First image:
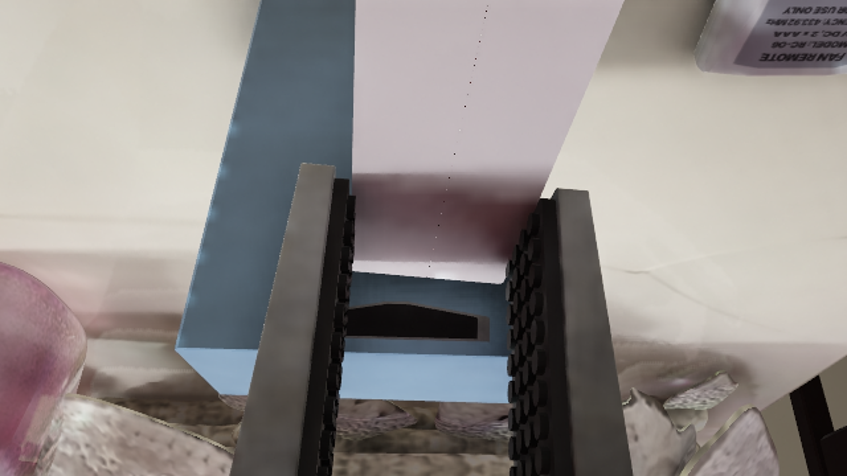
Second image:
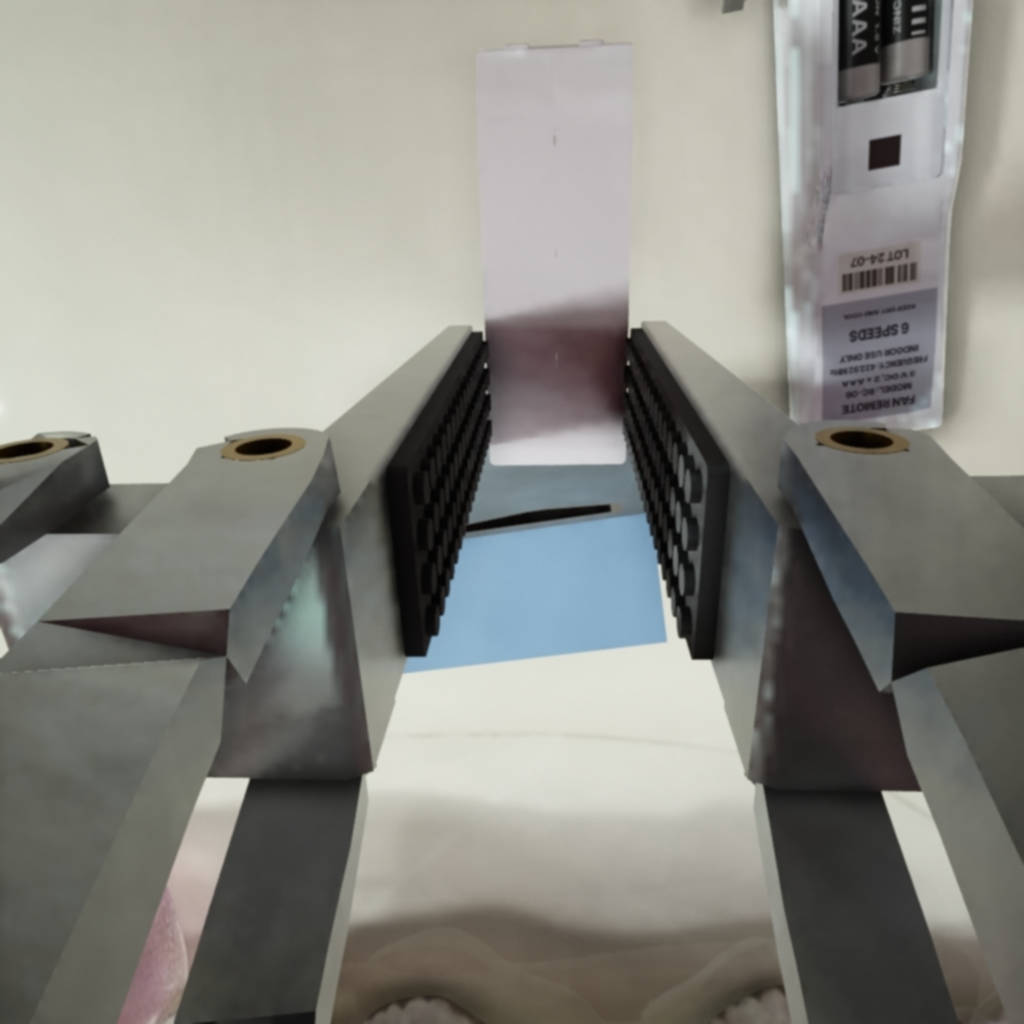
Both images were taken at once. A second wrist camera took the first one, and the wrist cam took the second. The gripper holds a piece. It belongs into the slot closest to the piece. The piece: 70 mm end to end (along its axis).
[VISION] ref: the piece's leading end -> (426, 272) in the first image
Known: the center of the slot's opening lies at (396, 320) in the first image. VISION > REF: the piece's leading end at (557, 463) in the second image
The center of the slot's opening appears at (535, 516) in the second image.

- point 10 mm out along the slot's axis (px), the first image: (391, 295)
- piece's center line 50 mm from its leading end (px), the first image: (478, 26)
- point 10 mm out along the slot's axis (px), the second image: (526, 466)
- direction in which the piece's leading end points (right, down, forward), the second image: [0.03, 0.96, 0.29]
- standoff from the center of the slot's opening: 0.008 m
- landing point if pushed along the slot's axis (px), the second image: (563, 502)
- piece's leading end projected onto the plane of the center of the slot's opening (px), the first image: (428, 293)
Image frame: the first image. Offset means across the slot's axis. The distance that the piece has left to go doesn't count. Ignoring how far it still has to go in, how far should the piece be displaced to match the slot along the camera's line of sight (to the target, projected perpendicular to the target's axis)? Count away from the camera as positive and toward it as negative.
-4 mm
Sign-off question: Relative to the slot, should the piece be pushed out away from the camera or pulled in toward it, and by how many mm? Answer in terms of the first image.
In toward the camera, 4 mm
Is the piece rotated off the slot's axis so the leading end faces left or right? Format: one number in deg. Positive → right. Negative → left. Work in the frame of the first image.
-9
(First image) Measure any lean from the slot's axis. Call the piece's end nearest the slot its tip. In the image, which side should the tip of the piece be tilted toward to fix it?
Right
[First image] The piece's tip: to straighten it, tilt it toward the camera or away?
Away, by 3°.
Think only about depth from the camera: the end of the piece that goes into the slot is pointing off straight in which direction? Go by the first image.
Toward the camera
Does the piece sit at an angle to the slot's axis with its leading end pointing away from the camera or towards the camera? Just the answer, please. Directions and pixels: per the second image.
towards
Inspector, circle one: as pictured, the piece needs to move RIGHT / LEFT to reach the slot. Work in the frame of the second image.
Left
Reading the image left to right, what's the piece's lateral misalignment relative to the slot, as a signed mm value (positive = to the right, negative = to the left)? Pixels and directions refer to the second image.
+6 mm
